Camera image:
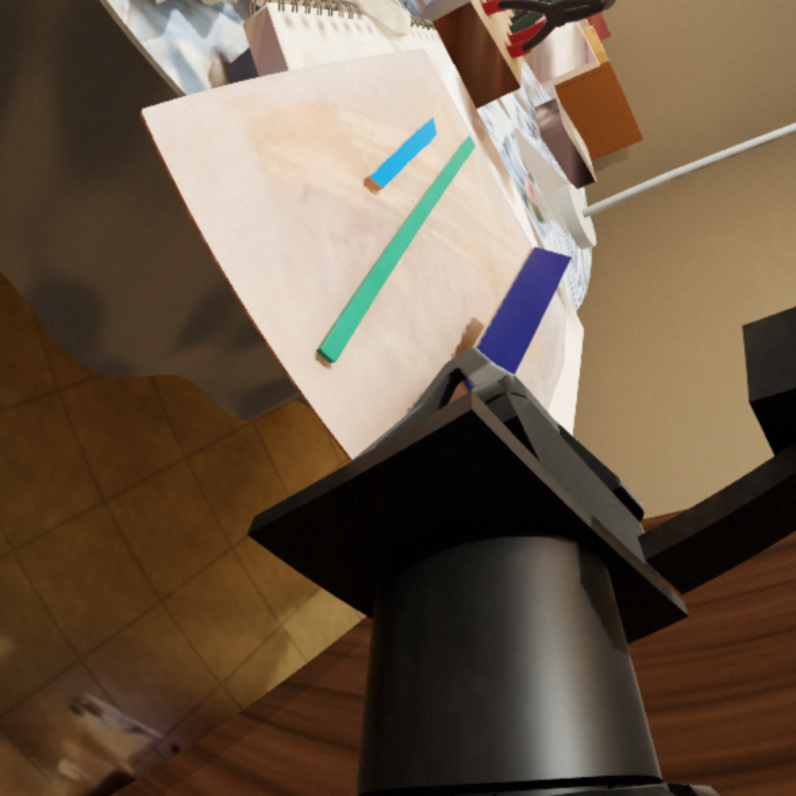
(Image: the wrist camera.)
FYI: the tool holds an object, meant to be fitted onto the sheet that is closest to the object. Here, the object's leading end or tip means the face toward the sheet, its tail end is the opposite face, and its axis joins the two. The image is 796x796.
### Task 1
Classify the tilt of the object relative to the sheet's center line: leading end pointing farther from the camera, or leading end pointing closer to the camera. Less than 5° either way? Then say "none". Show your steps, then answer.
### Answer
Leading end at [519, 309]
10 mm back along its center line: [535, 303]
If it were straight, that would be at [539, 302]
The difference has a component of 2.3 px closer to the camera
At about 0.72 px/mm, that's 2.3 / 0.72 = 3.2 mm
Its tail end leans asin(3.2 / 10) = 19° that way, so its leading end points farther from the camera
Answer: farther
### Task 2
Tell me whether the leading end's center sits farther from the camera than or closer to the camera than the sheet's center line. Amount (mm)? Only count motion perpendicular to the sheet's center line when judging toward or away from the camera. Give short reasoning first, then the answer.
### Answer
Leading end at [519, 309], sheet at [458, 269]
Gap along the axis ≈ 32.6 mm
Pushed straight on, it lands at [457, 330]
Its miss has a component of 22.1 px closer to the camera
Scale that way ≈ 0.89 px/mm
Offset = 22.1 / 0.89 = 24.8 mm
Answer: closer, 24.8 mm
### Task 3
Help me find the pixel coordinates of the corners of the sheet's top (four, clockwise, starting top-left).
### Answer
[120, 113], [431, 46], [569, 319], [518, 637]
